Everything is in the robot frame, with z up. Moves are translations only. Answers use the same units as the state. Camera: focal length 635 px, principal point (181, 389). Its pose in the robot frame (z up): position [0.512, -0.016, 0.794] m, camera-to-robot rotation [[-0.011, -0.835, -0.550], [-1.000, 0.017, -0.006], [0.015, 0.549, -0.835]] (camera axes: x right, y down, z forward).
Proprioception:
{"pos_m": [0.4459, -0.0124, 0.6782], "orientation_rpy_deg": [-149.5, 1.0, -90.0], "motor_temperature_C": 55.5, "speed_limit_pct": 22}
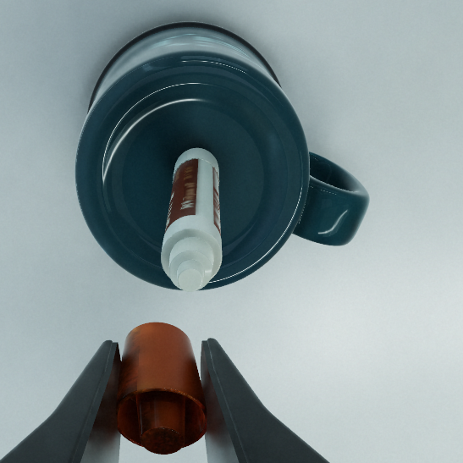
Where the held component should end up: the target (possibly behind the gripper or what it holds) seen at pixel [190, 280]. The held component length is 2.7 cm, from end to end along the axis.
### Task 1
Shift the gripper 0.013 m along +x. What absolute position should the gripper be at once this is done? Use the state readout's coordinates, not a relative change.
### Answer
[0.4589, -0.0124, 0.6782]

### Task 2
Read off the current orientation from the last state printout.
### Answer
[-149.5, 1.0, -90.0]

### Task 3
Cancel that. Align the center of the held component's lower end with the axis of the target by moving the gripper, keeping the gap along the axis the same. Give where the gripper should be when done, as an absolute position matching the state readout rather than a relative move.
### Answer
[0.4476, -0.0202, 0.6782]
